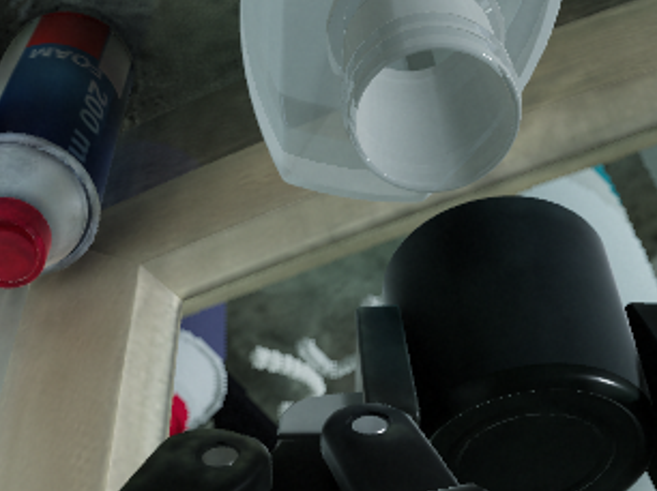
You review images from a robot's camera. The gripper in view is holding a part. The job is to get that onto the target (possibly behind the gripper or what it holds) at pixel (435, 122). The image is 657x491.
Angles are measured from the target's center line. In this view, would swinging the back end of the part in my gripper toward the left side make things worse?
Yes
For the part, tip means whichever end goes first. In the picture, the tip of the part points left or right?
right
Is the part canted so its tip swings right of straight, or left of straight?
Right
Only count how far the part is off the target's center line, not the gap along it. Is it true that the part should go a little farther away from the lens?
No
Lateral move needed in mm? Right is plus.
-3.4 mm
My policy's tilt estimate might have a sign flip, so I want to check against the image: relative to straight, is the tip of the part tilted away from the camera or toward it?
The tip is tilted toward the camera.
